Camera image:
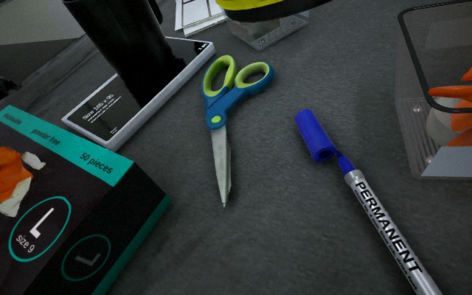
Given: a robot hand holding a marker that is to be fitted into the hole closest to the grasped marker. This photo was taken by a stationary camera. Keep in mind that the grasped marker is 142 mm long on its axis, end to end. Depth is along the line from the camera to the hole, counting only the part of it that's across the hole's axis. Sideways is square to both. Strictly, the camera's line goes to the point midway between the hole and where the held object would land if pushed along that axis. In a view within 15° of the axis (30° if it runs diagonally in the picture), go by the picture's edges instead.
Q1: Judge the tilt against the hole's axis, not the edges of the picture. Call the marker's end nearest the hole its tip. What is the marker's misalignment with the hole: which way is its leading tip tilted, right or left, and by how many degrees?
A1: Left, 2 degrees

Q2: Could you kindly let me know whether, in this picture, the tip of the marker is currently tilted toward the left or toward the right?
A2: The tip is tilted toward the left.

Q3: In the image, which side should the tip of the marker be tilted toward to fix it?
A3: Right

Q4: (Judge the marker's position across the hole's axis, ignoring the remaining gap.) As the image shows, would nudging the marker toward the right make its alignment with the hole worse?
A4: Yes
